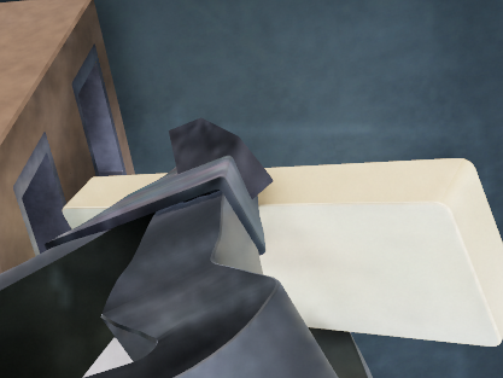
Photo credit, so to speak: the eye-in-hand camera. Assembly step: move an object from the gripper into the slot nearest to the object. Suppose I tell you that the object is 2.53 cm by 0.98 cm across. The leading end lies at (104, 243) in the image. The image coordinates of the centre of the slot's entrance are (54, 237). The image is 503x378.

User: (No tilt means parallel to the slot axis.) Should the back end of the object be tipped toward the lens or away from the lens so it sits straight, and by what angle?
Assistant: Away from the lens, 27°
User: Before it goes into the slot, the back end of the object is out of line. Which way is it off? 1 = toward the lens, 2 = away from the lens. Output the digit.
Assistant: 1
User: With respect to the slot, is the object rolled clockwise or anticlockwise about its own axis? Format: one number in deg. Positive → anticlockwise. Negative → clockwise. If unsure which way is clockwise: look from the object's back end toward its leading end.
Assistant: 0
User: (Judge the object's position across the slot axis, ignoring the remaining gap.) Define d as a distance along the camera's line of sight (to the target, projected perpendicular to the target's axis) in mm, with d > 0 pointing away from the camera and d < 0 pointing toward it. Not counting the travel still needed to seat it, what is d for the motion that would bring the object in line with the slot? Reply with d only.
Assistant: -7.1
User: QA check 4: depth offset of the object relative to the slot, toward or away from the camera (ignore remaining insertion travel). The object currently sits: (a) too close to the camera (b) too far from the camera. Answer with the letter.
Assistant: b
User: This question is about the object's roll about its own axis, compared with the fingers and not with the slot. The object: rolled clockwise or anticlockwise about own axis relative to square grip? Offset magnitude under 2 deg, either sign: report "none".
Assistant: none
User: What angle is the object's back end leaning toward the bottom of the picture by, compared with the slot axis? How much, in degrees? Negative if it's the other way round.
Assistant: 1
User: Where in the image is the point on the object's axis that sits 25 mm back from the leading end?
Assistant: (201, 245)
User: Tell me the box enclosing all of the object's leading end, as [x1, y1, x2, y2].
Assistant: [58, 176, 145, 307]
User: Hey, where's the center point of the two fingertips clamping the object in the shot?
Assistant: (259, 250)
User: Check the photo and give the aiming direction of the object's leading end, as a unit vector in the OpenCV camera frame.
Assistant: [-0.70, 0.05, 0.72]
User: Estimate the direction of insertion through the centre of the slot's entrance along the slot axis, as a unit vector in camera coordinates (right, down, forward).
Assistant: [-0.95, 0.03, 0.31]
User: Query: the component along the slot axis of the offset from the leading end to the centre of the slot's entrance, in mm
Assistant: 7.6
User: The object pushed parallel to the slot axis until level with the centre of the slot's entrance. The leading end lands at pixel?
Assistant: (68, 242)
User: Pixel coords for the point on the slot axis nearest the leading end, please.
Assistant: (91, 237)
